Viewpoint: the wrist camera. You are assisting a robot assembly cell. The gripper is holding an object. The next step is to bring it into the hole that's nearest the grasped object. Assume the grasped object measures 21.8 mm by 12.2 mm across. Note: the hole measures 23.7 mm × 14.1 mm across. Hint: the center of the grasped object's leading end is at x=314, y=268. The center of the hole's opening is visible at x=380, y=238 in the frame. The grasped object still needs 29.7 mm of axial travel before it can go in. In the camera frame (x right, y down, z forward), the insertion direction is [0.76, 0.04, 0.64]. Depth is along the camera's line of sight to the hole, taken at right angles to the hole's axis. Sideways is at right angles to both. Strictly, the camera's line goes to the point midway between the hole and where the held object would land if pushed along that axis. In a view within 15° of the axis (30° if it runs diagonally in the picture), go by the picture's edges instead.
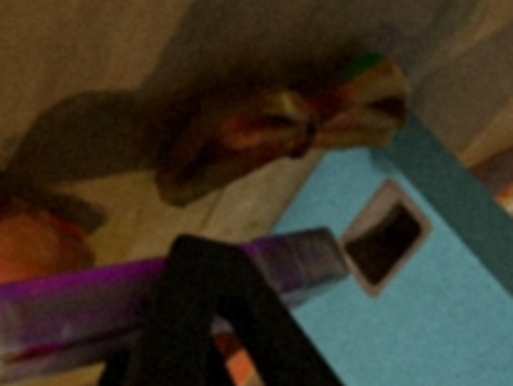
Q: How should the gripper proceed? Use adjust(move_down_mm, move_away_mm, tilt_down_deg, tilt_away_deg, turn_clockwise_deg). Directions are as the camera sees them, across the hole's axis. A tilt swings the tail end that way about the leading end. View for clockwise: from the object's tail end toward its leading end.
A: adjust(-2.8, 2.8, 2, -1, -13)

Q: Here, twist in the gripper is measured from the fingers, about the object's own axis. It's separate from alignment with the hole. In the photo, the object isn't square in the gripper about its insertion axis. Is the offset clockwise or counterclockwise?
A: Clockwise

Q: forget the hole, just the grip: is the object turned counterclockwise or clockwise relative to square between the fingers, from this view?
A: clockwise
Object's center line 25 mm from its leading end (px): x=231, y=287
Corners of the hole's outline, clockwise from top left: x=387, y=185, x=425, y=229, x=374, y=290, x=340, y=246
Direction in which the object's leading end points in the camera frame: [0.78, 0.06, 0.62]
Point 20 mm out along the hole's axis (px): x=330, y=251
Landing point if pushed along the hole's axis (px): x=393, y=247
